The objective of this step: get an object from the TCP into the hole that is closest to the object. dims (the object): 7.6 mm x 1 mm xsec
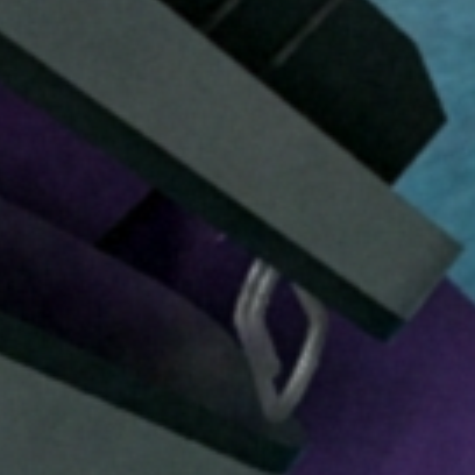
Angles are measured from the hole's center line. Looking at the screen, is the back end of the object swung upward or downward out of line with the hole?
upward
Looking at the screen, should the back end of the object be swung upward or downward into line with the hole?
downward
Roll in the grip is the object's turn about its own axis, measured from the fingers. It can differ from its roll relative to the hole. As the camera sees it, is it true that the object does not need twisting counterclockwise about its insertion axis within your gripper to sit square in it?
Yes
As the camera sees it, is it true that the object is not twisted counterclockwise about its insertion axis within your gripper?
No
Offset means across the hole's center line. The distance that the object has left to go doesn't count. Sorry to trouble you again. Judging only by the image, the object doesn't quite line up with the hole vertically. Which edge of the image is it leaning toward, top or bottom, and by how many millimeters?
Bottom, 3 mm
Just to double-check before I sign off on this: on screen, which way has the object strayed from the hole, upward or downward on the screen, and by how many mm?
Downward, 3 mm
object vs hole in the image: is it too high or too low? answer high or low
low
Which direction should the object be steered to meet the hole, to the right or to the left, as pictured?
It should be steered to the left.
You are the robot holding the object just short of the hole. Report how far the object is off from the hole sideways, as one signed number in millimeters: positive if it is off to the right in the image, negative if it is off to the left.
+6 mm
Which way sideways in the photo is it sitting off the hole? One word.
right
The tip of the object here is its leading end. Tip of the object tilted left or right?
Right
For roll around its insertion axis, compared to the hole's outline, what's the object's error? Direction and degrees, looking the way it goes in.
Counterclockwise 20.4°
